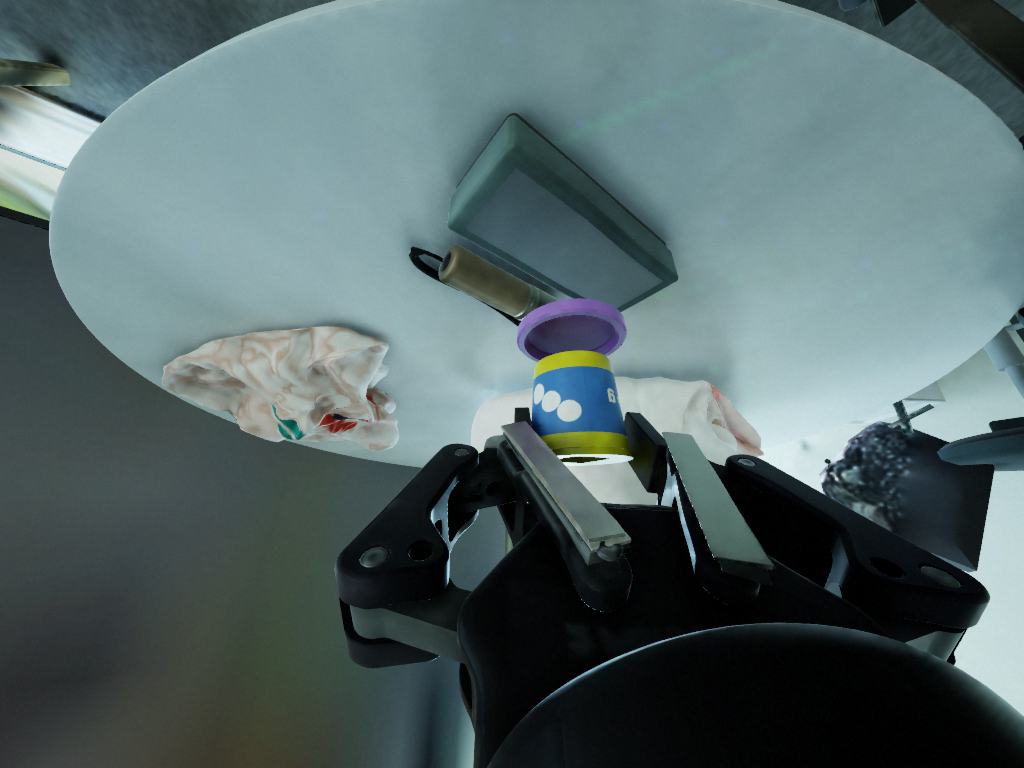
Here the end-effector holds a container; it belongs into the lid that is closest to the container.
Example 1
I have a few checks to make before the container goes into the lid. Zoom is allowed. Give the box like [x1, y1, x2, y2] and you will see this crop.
[430, 270, 690, 530]
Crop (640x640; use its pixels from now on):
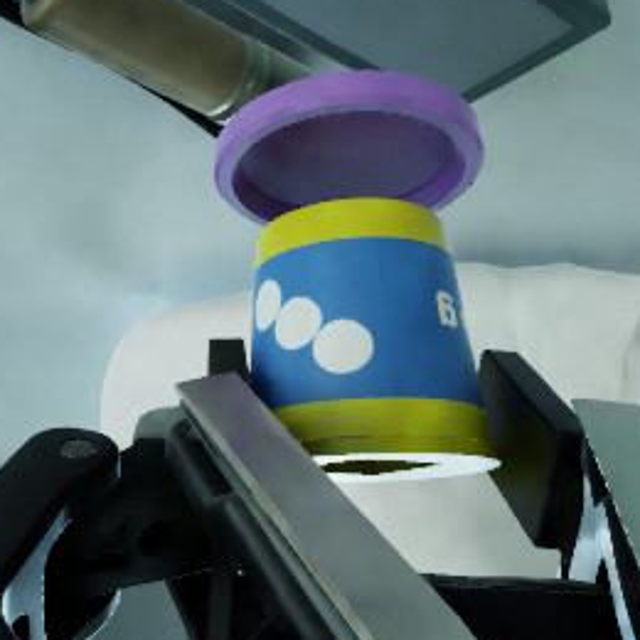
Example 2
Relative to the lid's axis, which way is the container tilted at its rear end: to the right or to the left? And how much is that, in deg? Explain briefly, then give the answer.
Leading end at (348, 235)
30 mm back along its center line: (359, 379)
If it were straight, that would be at (357, 376)
The difference has a component of 2.0 px to the right
At about 5.31 px/mm, that's 2.0 / 5.31 = 0.4 mm
Its rear end leans asin(0.4 / 30) = 1° that way, so its leading end points to the left
Final answer: Right, 1 degree
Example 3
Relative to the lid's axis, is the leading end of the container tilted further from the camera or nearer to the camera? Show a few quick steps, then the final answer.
If it were straight, the container would be seen about 63° from end-on
It's seen about 68° from end-on
Its rear end leans 68 - 63 = 5° further from the camera, so its leading end points nearer to the camera
Final answer: Nearer
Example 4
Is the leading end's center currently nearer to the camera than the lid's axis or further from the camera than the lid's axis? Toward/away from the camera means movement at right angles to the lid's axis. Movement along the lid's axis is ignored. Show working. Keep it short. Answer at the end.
Leading end at (348, 235), lid at (345, 178)
Gap along the axis ≈ 6.0 mm
Pushed straight in, it lands at (347, 209)
Its miss has a component of 31.4 px further from the camera
Scale that way ≈ 2.48 px/mm
Offset = 31.4 / 2.48 = 12.7 mm
Final answer: Further
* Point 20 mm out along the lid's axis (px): (351, 271)
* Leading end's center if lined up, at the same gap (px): (347, 205)
